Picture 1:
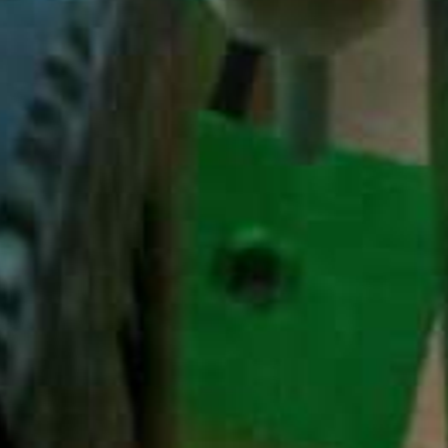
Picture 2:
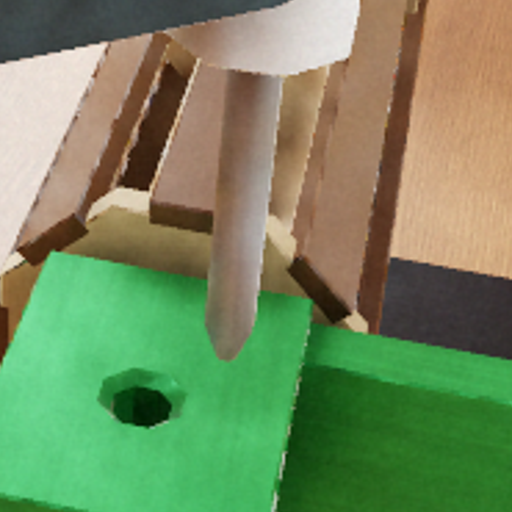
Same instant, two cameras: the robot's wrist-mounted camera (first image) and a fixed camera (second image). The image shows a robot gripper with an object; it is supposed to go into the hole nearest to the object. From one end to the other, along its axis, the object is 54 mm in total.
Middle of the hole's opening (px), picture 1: (255, 270)
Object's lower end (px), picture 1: (306, 158)
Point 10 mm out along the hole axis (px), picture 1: (253, 223)
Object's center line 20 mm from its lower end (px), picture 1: (305, 46)
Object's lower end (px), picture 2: (226, 357)
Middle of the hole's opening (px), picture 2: (142, 397)
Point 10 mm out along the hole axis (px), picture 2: (150, 314)
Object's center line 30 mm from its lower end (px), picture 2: (257, 52)
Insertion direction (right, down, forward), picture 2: [-0.09, 0.74, 0.66]
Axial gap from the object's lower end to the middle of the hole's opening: 0.0089 m
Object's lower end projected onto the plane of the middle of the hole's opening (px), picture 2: (215, 431)
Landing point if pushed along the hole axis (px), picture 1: (305, 202)

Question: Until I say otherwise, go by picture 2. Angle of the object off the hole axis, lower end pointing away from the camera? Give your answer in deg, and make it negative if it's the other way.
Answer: -1

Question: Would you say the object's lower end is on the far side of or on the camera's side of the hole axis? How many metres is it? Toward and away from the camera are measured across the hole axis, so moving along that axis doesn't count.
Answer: Camera's side, 0.0034 m

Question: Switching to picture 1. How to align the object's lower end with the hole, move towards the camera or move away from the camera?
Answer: Towards

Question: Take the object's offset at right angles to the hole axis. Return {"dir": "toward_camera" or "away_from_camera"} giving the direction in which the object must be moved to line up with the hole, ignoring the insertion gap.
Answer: {"dir": "toward_camera"}
